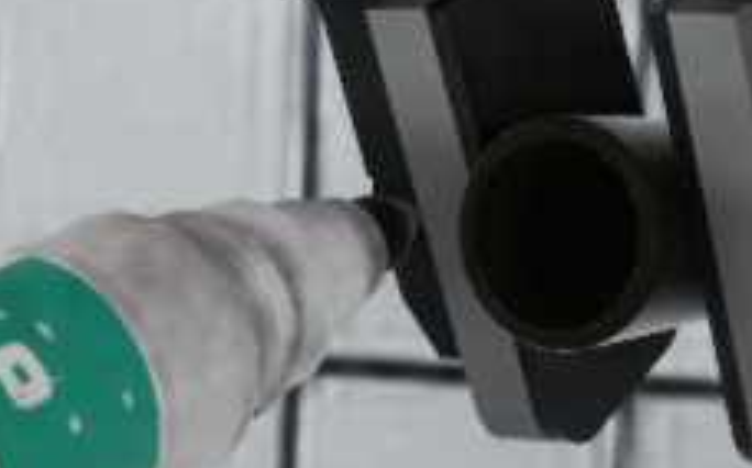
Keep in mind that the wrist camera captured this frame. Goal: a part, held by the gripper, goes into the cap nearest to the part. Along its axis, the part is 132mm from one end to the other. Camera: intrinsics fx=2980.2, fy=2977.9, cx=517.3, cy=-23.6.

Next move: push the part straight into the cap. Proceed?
No. Swing the part's rear end 12° toward the top of the picture, pivoting on its leading end. Then guide it straight in.
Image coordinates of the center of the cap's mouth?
(554, 234)
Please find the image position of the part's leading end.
(410, 215)
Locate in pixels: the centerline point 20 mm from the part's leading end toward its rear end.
(225, 308)
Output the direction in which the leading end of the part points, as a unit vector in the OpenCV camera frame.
[0.49, -0.19, 0.85]
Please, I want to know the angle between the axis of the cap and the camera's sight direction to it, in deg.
31°
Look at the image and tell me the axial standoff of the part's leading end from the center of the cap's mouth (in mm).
19.4 mm
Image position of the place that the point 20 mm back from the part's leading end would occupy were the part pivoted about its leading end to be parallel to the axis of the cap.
(216, 232)
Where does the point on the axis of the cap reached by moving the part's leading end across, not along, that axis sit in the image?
(397, 250)
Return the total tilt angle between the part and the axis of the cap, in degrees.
12°
